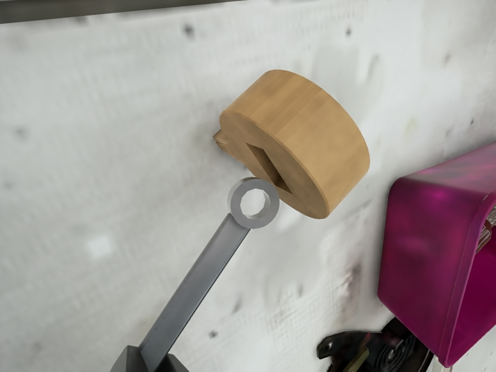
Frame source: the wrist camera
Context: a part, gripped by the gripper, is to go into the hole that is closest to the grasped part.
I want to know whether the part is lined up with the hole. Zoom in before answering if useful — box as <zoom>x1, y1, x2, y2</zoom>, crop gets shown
<zoom>90, 72, 390, 372</zoom>
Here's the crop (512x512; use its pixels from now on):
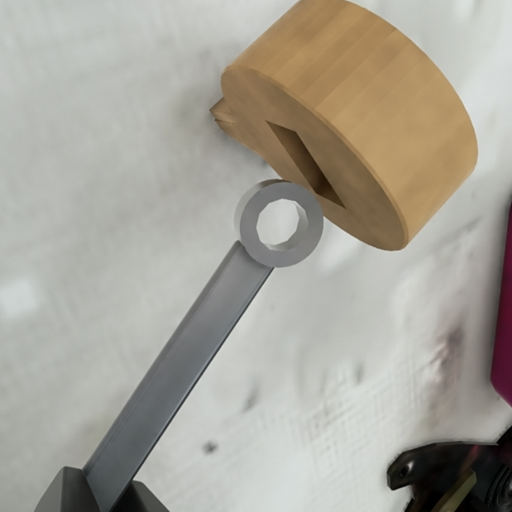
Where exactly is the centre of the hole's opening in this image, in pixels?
(306, 165)
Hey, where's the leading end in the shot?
(302, 187)
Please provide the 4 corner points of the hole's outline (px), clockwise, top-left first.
(265, 120), (295, 131), (346, 209), (315, 193)
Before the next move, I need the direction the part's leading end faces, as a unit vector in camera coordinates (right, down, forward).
[0.55, -0.84, 0.03]
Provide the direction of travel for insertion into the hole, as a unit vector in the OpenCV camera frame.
[0.69, -0.70, 0.18]
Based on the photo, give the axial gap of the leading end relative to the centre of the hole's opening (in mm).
4.1 mm
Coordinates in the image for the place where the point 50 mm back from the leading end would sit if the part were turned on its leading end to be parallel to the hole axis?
(122, 370)
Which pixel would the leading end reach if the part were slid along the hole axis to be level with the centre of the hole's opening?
(315, 173)
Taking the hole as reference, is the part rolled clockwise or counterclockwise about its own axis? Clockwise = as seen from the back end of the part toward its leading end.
Counterclockwise
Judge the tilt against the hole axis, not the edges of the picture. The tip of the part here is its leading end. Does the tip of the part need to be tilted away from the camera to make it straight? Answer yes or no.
yes
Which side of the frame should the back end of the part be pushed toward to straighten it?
Left
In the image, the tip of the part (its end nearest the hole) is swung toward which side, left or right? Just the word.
left
